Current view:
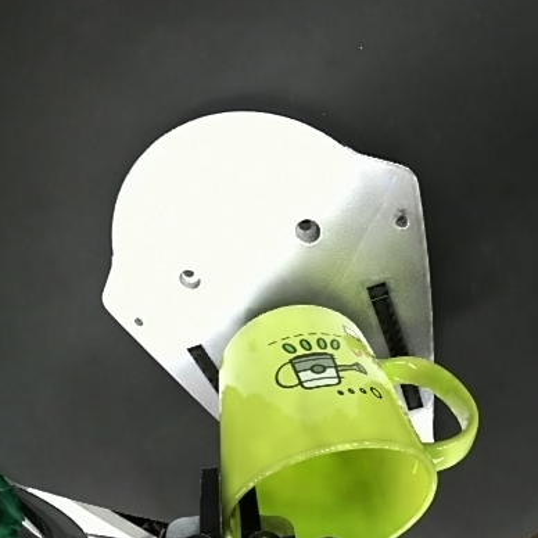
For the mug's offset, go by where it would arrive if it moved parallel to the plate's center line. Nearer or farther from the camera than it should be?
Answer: nearer
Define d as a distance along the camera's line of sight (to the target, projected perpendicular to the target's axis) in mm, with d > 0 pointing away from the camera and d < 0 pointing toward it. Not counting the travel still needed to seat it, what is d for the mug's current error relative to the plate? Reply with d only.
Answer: -1.5
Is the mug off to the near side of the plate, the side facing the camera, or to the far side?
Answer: near
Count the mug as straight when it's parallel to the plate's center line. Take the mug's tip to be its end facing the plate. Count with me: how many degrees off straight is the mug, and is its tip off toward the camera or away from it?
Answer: 4 degrees, away from the camera.
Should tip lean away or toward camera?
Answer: toward
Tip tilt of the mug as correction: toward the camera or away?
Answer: As correction, the tip should be tilted 4° toward the camera.
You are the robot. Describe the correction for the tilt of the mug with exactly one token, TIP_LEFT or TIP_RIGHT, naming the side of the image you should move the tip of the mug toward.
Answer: TIP_RIGHT
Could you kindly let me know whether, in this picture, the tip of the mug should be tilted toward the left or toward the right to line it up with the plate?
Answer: The tip should be tilted toward the right.
